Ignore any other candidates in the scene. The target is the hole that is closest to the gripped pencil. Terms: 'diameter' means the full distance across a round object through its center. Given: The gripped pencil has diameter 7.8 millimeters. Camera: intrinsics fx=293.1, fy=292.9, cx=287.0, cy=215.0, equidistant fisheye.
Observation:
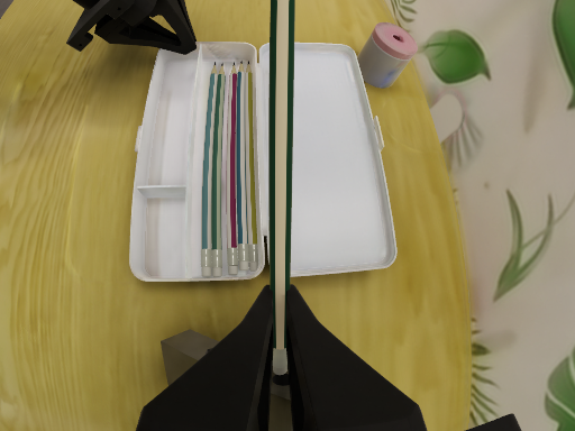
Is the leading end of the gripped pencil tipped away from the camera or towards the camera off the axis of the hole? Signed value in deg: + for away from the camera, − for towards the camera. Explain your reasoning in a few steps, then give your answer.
If it were straight, the gripped pencil would be seen about 56° from end-on
It's seen about 40° from end-on
Its tail end leans 56 - 40 = 16° towards the camera, so its leading end points away from the camera
=> 16

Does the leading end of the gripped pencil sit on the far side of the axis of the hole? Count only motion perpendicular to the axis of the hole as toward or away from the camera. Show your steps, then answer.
Leading end at (280, 370), hole at (283, 379)
Gap along the axis ≈ 3.2 mm
Pushed straight in, it lands at (280, 376)
Its miss has a component of 3.2 px away from the camera
Scale that way ≈ 1.19 px/mm
Offset = 3.2 / 1.19 = 2.7 mm
=> Yes

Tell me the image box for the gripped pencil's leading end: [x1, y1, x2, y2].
[272, 365, 287, 375]

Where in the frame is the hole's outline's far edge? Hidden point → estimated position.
(283, 373)

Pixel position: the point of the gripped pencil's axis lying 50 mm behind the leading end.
(280, 282)

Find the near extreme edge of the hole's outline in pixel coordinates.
(283, 385)

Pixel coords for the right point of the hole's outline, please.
(294, 379)

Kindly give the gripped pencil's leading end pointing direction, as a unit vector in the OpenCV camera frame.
[-0.01, 0.94, 0.34]

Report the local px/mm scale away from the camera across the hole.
1.2

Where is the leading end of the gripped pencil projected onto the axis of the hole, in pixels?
(283, 373)

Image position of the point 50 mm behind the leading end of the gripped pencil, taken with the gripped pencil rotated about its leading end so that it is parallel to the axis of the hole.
(280, 267)

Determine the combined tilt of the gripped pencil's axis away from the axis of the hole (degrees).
16 degrees
